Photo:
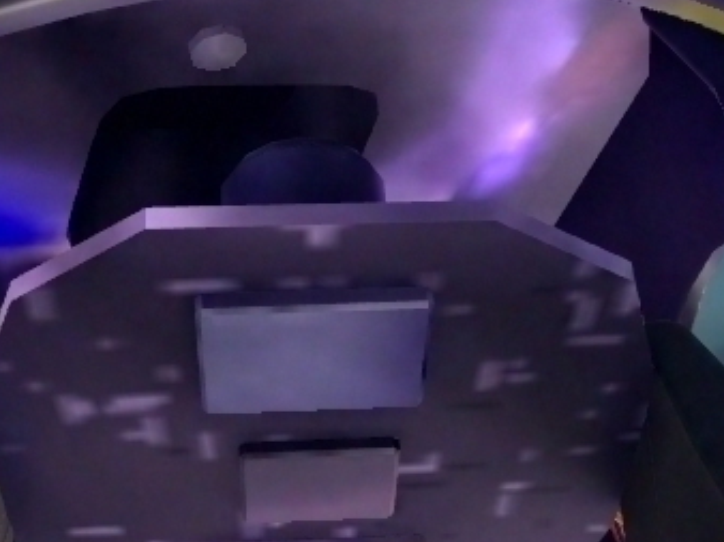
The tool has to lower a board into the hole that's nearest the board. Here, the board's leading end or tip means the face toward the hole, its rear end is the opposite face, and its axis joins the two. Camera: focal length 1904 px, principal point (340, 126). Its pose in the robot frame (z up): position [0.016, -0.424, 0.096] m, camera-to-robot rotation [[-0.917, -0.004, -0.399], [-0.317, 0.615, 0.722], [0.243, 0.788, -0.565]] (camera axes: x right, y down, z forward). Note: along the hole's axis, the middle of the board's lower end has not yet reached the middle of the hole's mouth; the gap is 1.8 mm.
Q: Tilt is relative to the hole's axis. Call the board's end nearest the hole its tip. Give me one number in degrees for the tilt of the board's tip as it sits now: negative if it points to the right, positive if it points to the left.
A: -10.9°

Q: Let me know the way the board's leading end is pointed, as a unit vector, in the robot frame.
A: [-0.18, -0.06, -0.98]

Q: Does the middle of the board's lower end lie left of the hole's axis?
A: No

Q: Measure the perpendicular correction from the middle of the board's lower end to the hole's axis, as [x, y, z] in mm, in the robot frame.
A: [5.3, 2.2, 0.0]

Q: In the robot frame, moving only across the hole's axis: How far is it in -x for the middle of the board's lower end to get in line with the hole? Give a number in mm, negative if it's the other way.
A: -5.3
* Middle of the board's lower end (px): (301, 176)
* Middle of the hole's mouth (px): (220, 175)
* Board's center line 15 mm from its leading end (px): (310, 357)
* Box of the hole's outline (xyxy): [55, 82, 395, 262]
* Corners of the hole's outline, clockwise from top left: (107, 86), (395, 82), (316, 249), (55, 262)
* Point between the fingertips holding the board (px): (315, 404)
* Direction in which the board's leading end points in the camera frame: [-0.05, -0.81, 0.58]
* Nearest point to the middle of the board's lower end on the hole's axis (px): (226, 195)
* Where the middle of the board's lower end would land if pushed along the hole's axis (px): (296, 156)
